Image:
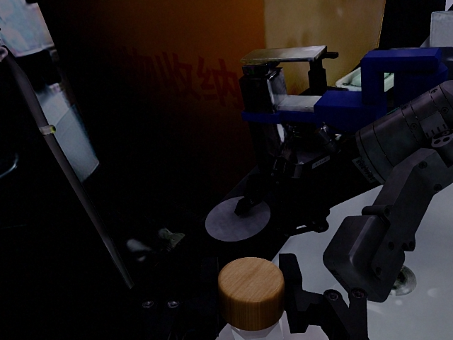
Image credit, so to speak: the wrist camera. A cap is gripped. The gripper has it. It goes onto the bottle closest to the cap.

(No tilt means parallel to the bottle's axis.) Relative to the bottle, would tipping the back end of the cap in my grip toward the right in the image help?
No

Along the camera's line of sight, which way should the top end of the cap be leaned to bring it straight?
Toward the camera

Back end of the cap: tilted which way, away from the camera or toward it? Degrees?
Away from the camera, 6°

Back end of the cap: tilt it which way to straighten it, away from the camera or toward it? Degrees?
Toward the camera, 6°
